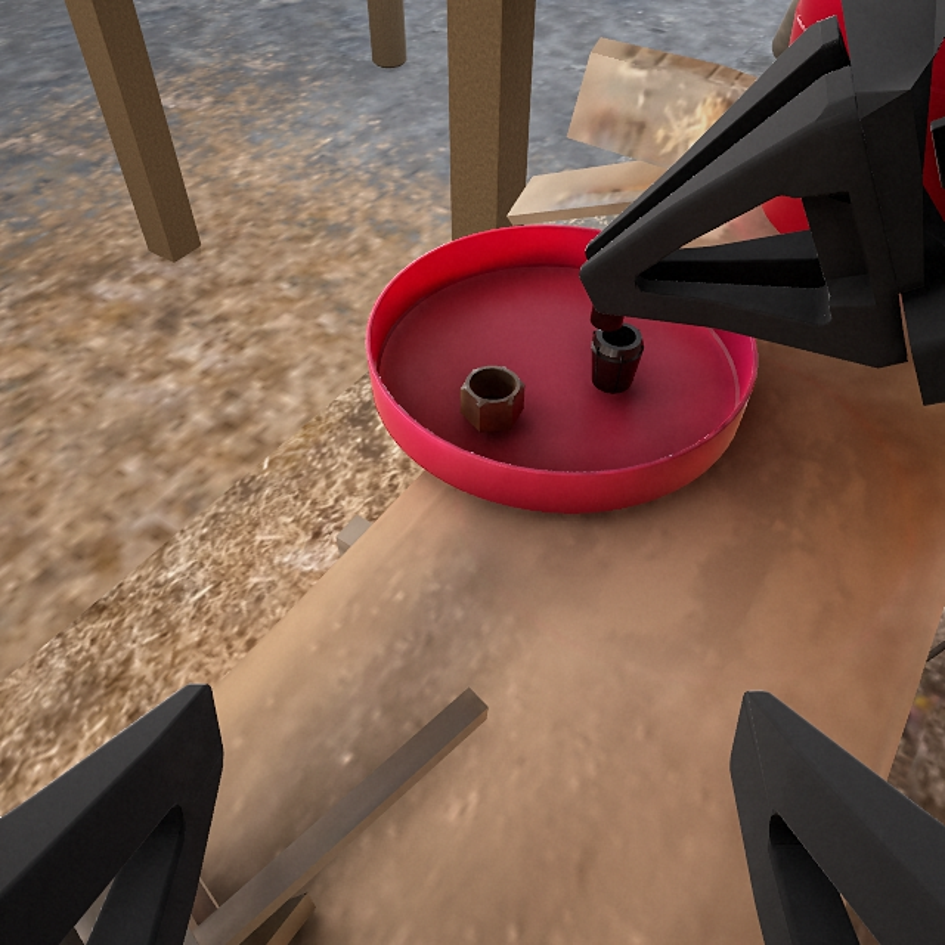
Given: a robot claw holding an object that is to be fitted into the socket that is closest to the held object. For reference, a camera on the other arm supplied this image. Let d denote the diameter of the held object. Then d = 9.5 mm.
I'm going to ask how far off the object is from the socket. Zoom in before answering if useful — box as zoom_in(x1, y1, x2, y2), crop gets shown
zoom_in(530, 250, 680, 400)
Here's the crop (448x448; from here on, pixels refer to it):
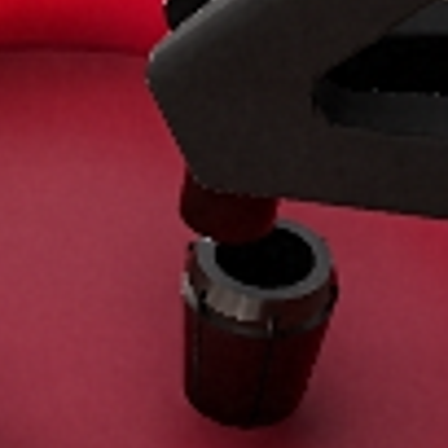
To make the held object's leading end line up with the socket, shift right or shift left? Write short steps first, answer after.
Leading end at (226, 215), socket at (264, 256)
Gap along the axis ≈ 6.3 mm
Pushed straight in, it lands at (218, 265)
Its miss has a component of 44.1 px left
Scale that way ≈ 10.06 px/mm
Offset = 44.1 / 10.06 = 4.4 mm
Final answer: Right
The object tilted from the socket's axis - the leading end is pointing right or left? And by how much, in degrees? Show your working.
Leading end at (226, 215)
10 mm back along its center line: (244, 132)
If it were straight, that would be at (238, 131)
The difference has a component of 5.8 px right
At about 10.6 px/mm, that's 5.8 / 10.6 = 0.5 mm
Its upper end leans asin(0.5 / 10) = 3° that way, so its leading end points left
Final answer: 3 degrees left
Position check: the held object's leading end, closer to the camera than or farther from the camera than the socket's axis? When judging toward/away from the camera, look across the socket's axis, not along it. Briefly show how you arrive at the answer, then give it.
Leading end at (226, 215), socket at (264, 256)
Gap along the axis ≈ 6.3 mm
Pushed straight in, it lands at (218, 265)
Its miss has a component of 15.5 px closer to the camera
Scale that way ≈ 6.28 px/mm
Offset = 15.5 / 6.28 = 2.5 mm
Final answer: Closer
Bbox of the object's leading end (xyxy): [177, 185, 274, 246]
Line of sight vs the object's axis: 53 degrees
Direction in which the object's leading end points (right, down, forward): [-0.06, 0.66, 0.75]
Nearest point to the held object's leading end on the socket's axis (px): (273, 206)
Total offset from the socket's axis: 5.0 mm
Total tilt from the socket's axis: 3 degrees
